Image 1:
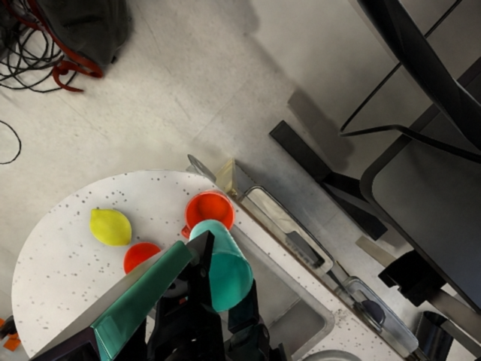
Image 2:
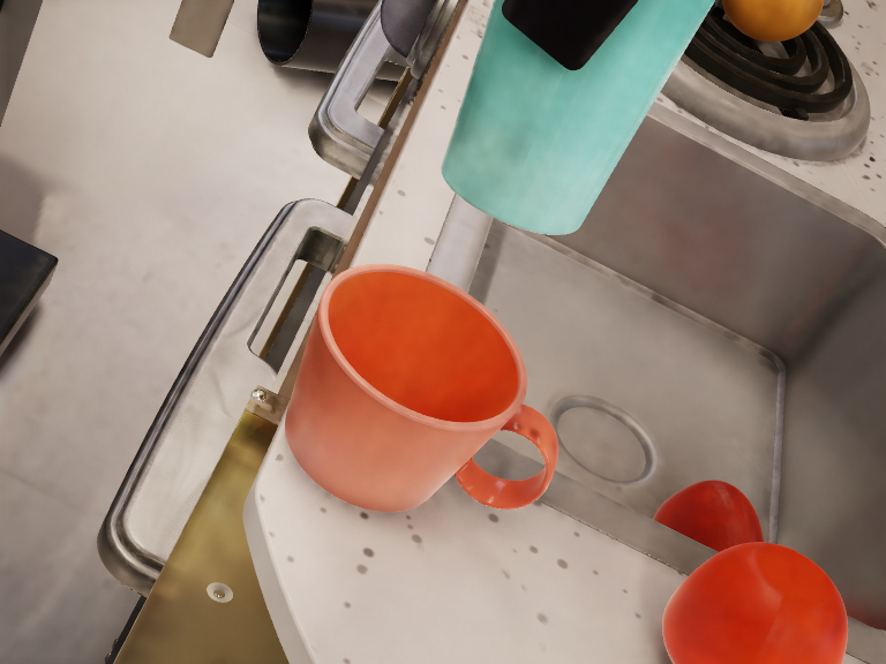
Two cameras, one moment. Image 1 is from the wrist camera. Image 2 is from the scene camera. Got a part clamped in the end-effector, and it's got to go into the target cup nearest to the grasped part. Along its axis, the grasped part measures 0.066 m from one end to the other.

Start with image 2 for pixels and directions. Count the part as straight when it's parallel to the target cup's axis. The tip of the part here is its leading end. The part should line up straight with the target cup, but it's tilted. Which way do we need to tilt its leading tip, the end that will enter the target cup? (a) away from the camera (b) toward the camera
a

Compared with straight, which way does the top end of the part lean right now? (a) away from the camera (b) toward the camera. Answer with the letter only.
a

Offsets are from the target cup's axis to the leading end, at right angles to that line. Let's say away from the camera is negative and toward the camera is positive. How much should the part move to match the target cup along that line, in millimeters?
+6 mm

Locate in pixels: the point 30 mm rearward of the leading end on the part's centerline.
x=558, y=87

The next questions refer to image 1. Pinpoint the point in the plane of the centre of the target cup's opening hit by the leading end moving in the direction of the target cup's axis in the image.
x=213, y=219

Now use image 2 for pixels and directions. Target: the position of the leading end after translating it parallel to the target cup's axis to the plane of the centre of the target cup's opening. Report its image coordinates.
x=430, y=329

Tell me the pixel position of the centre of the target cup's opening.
x=426, y=342

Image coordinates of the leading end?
x=510, y=197

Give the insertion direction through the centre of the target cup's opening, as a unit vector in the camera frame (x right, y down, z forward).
[-0.42, 0.69, 0.59]

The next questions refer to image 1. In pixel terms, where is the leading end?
x=209, y=236

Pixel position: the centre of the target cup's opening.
x=209, y=216

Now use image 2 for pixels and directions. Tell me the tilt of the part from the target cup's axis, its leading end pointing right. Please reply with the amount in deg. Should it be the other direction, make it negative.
7

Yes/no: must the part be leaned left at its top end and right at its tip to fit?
no

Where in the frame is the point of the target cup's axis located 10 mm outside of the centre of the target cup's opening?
x=442, y=314

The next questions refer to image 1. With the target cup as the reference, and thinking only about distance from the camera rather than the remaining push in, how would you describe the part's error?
Further from the camera than the target
